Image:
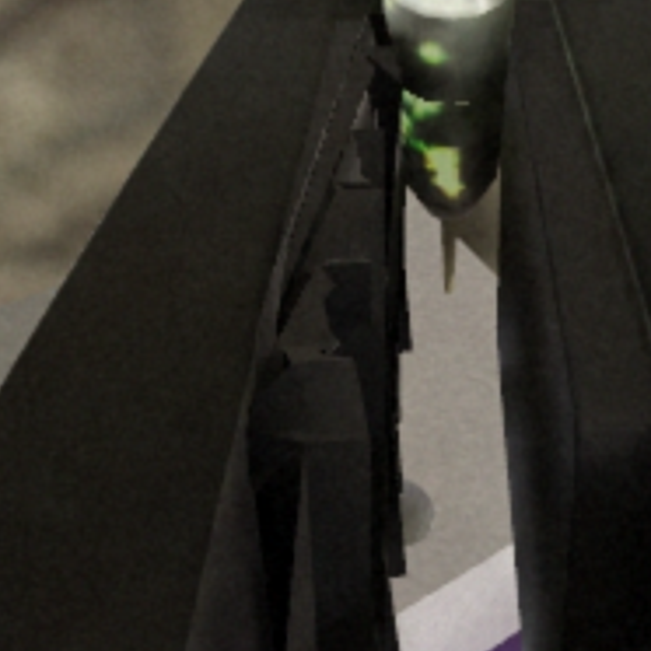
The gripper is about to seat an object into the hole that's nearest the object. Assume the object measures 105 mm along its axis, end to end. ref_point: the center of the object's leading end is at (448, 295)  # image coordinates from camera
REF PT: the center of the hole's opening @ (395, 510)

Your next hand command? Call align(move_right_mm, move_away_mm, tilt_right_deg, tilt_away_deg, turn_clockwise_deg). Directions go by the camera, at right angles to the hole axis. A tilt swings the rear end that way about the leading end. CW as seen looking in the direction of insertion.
align(2.2, 0.5, 11, 12, 0)
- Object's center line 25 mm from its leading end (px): (450, 67)
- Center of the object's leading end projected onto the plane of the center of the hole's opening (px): (373, 506)
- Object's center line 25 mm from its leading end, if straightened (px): (537, 40)
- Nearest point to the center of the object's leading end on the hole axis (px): (475, 300)
